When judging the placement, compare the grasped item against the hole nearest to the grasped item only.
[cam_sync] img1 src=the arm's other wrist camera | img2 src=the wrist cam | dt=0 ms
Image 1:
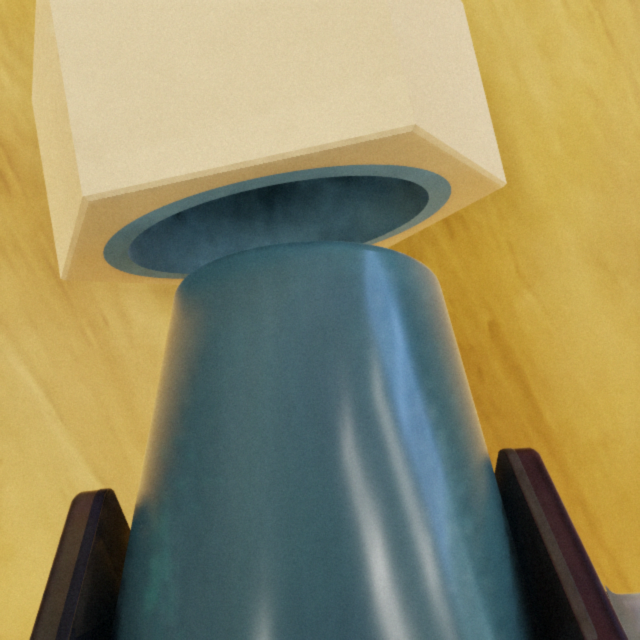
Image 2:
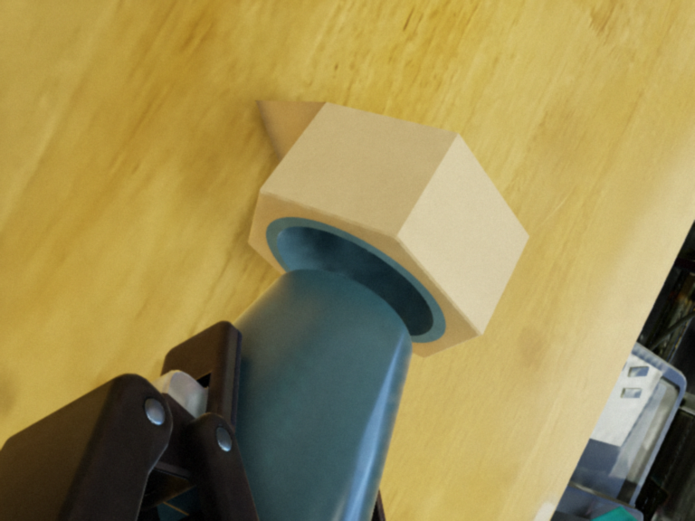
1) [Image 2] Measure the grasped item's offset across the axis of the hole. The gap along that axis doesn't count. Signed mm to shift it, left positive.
3.6 mm
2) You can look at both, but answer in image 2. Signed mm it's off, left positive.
-3.6 mm
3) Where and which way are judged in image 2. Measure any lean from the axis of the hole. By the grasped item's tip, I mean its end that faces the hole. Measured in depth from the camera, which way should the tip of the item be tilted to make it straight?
Toward the camera
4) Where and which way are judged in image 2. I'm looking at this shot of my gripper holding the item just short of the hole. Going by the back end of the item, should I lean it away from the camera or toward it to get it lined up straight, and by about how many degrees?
Away from the camera, 15°
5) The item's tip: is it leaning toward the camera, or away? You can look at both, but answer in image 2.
away
